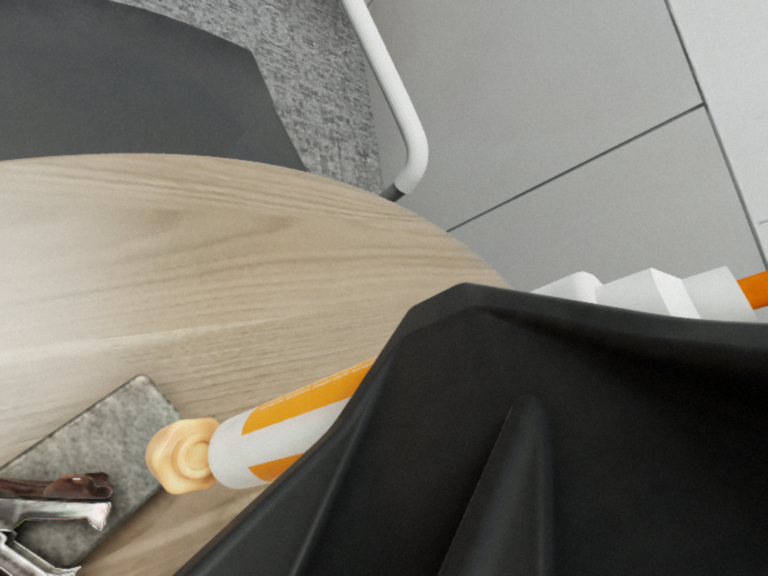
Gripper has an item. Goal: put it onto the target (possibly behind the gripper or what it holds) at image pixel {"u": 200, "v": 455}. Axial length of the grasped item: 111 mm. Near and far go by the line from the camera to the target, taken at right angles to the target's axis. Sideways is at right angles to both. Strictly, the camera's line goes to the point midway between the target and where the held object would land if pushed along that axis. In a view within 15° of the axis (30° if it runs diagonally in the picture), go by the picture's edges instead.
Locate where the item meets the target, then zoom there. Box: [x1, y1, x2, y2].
[150, 380, 340, 570]
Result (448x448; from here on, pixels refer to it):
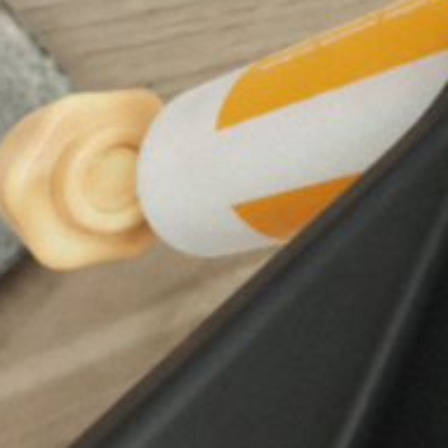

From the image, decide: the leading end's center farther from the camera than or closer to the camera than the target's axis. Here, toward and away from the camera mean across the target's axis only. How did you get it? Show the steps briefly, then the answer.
Leading end at (215, 167), target at (119, 178)
Gap along the axis ≈ 4.4 mm
Pushed straight on, it lands at (201, 165)
Its miss has a component of 75.1 px farther from the camera
Scale that way ≈ 9.11 px/mm
Offset = 75.1 / 9.11 = 8.2 mm
=> farther

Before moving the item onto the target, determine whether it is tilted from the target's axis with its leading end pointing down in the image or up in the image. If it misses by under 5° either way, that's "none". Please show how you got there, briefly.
Leading end at (215, 167)
30 mm back along its center line: (380, 116)
If it were straight, that would be at (337, 183)
The difference has a component of 73.5 px up in the image
At about 12.36 px/mm, that's 73.5 / 12.36 = 5.9 mm
Its back end leans asin(5.9 / 30) = 11° that way, so its leading end points down in the image
=> down

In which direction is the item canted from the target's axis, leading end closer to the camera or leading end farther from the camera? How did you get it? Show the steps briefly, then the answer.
Leading end at (215, 167)
30 mm back along its center line: (380, 116)
If it were straight, that would be at (337, 183)
The difference has a component of 31.5 px farther from the camera
At about 10.2 px/mm, that's 31.5 / 10.2 = 3.1 mm
Its back end leans asin(3.1 / 30) = 6° that way, so its leading end points closer to the camera
=> closer

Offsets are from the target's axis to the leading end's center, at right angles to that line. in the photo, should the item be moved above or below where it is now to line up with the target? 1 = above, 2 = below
2

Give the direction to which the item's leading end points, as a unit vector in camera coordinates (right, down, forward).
[-0.71, 0.39, 0.58]
